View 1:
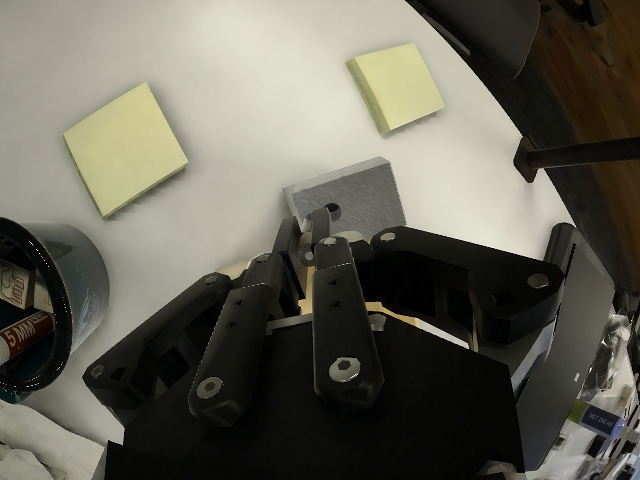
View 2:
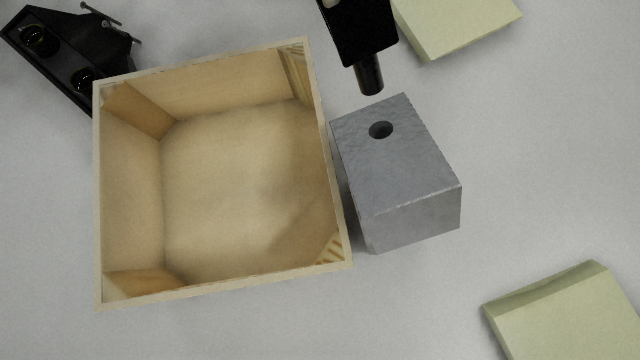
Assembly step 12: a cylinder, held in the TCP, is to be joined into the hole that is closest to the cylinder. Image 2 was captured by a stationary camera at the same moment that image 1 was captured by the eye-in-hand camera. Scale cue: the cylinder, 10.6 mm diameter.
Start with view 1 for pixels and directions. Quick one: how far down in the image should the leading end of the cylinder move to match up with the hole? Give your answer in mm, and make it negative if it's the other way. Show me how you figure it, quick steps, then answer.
Leading end at (313, 222), hole at (331, 212)
Gap along the axis ≈ 16.4 mm
Pushed straight in, it lands at (314, 214)
Its miss has a component of 1.7 px down in the image
Scale that way ≈ 1.67 px/mm
Offset = 1.7 / 1.67 = 1.0 mm
=> -1.0
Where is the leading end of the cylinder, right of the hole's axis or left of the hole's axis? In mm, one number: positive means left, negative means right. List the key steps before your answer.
Leading end at (313, 222), hole at (331, 212)
Gap along the axis ≈ 16.4 mm
Pushed straight in, it lands at (314, 214)
Its miss has a component of 17.1 px left
Scale that way ≈ 1.73 px/mm
Offset = 17.1 / 1.73 = 9.9 mm
=> 9.9
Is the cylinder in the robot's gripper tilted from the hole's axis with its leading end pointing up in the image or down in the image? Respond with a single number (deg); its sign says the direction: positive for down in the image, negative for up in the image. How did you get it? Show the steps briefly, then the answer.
Leading end at (313, 222)
30 mm back along its center line: (310, 243)
If it were straight, that would be at (311, 241)
The difference has a component of 1.9 px down in the image
At about 2.12 px/mm, that's 1.9 / 2.12 = 0.9 mm
Its rear end leans asin(0.9 / 30) = 2° that way, so its leading end points up in the image
=> -2
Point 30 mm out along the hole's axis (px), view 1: (332, 228)
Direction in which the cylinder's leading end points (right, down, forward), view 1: [0.02, -0.36, 0.93]
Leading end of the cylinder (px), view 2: (372, 87)
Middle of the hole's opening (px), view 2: (380, 129)
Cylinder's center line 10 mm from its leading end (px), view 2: (367, 68)
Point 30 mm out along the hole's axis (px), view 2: (367, 76)
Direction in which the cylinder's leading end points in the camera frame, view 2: [0.34, 0.55, 0.76]
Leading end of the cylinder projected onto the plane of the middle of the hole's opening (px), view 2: (378, 114)
